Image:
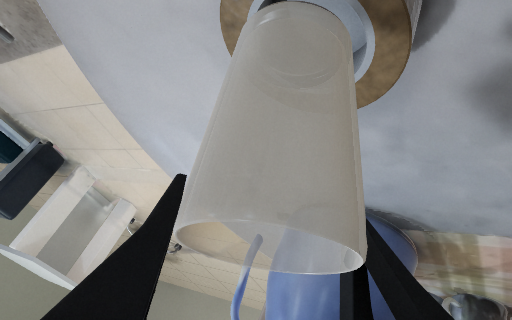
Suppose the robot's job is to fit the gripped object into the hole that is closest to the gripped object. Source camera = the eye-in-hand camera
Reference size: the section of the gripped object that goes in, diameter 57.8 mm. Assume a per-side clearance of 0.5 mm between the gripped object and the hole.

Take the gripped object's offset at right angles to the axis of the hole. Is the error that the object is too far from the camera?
No
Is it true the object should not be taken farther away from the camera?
No
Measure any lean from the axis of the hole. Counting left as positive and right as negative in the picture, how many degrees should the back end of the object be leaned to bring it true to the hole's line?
15°
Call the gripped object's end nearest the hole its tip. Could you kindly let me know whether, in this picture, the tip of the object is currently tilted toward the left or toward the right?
The tip is tilted toward the left.
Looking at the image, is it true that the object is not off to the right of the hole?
Yes
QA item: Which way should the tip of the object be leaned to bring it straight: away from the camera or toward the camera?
The tip should be leaned 4° away from the camera.
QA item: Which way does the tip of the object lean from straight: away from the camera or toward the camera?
The tip leans 4° toward the camera.
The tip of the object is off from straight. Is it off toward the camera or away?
toward
